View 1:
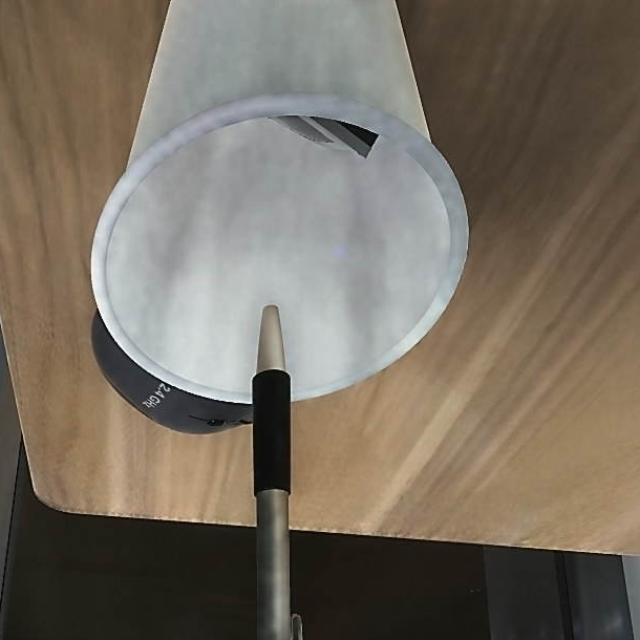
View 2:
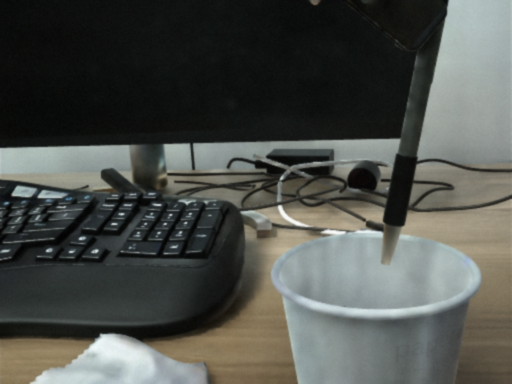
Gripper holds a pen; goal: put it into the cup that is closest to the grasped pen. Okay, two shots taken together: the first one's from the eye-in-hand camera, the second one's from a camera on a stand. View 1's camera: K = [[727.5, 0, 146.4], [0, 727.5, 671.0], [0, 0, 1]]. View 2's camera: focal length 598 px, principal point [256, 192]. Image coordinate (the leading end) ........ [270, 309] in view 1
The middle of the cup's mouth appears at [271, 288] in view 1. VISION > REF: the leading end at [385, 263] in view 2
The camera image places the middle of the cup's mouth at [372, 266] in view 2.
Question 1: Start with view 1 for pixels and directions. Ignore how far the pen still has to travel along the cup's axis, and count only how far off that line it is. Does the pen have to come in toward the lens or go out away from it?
in

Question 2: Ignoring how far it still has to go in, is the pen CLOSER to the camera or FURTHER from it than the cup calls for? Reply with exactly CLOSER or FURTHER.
FURTHER

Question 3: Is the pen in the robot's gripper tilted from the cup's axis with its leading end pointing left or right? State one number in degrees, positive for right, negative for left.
-1

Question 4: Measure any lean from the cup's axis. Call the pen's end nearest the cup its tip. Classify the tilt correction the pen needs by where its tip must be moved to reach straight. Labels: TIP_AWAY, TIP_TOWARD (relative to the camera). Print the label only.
TIP_AWAY

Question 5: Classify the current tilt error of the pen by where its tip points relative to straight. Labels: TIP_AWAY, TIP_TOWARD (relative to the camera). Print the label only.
TIP_TOWARD
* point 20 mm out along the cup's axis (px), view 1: [270, 355]
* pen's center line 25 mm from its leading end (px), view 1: [271, 403]
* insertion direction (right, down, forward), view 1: [0.06, -0.95, 0.30]
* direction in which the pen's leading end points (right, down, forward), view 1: [0.01, -0.99, 0.12]
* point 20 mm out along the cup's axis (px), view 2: [372, 223]
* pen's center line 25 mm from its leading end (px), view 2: [396, 208]
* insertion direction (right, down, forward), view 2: [0.05, 0.96, 0.27]
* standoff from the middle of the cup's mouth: 0.11 cm
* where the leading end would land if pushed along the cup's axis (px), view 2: [385, 265]
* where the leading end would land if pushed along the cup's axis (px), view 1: [270, 306]
